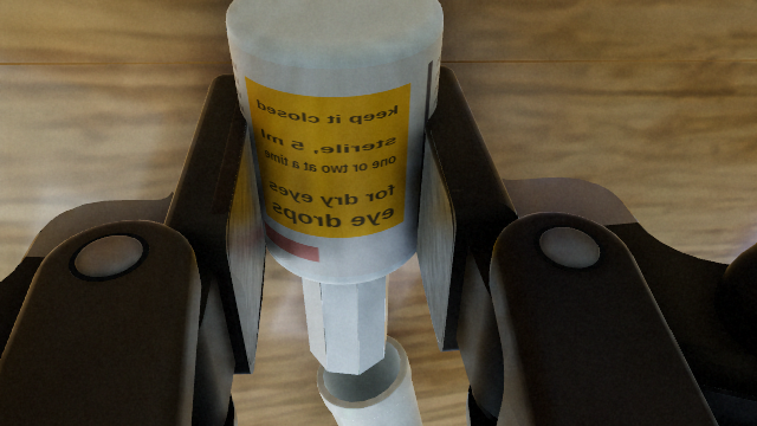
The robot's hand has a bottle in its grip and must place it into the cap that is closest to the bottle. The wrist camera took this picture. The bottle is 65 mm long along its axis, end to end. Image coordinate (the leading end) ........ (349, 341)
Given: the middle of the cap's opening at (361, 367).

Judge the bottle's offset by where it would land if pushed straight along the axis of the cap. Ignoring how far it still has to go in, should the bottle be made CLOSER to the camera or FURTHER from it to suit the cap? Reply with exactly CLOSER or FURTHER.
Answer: FURTHER
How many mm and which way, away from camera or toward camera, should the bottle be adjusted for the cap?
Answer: 2.9 mm away from the camera.
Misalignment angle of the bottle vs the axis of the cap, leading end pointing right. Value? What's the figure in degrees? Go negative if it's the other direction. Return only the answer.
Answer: -11
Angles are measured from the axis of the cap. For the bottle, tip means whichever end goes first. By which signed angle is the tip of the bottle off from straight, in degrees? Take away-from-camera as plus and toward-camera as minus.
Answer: +9°
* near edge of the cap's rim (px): (372, 398)
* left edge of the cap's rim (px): (324, 383)
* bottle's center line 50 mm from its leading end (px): (339, 113)
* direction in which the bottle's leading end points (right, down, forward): [-0.01, 0.76, 0.65]
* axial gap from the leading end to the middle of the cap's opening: 0.0113 m
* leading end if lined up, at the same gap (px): (347, 330)
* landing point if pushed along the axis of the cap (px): (363, 378)
